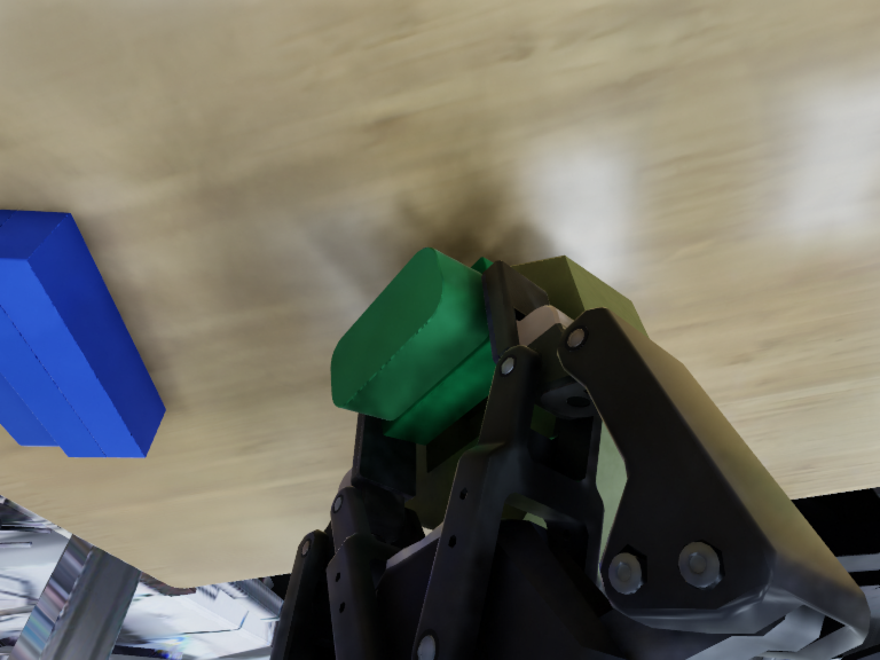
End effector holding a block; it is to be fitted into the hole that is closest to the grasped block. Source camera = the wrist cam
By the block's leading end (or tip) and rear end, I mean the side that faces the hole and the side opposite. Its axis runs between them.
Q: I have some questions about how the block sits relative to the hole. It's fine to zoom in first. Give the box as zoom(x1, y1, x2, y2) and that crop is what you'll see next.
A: zoom(230, 110, 640, 520)
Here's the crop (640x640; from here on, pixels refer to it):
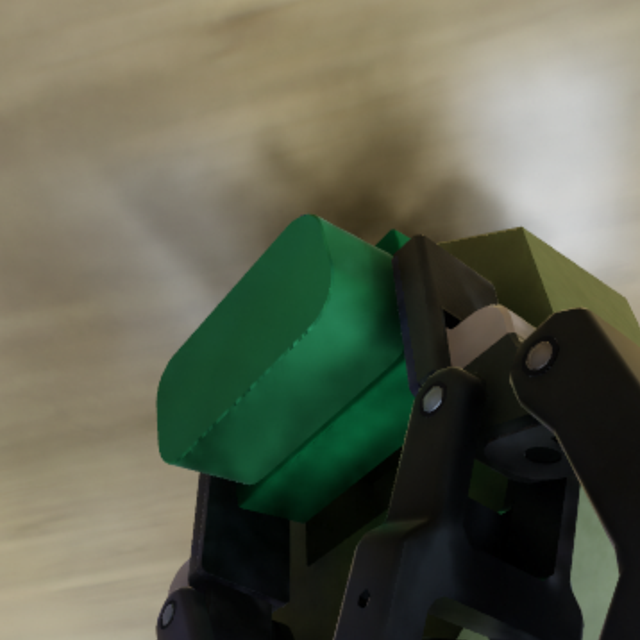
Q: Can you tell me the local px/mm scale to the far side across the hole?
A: 2.5
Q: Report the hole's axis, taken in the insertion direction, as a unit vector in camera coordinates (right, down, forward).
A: [0.80, 0.41, 0.45]
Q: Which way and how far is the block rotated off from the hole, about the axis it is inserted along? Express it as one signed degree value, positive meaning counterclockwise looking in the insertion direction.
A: +2°
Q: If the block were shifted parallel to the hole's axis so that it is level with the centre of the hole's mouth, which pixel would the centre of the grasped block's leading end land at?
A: [394, 406]
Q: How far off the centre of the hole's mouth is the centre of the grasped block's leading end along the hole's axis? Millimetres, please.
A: 5.5 mm
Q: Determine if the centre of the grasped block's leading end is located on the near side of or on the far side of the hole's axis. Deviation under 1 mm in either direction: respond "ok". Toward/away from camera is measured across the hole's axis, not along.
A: far side
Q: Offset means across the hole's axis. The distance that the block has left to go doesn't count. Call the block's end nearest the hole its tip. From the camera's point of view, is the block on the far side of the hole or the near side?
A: The far side
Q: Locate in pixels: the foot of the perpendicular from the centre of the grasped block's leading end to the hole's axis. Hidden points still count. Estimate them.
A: [370, 431]
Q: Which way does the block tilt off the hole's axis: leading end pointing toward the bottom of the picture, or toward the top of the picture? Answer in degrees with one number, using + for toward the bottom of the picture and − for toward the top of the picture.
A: -4
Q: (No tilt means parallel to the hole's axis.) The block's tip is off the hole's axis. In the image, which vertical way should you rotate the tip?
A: Down
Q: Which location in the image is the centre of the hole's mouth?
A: [389, 440]
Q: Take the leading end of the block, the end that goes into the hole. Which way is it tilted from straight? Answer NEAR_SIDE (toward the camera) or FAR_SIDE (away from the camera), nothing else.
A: FAR_SIDE
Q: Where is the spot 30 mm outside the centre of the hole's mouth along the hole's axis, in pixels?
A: [280, 389]
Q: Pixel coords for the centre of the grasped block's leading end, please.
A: [376, 397]
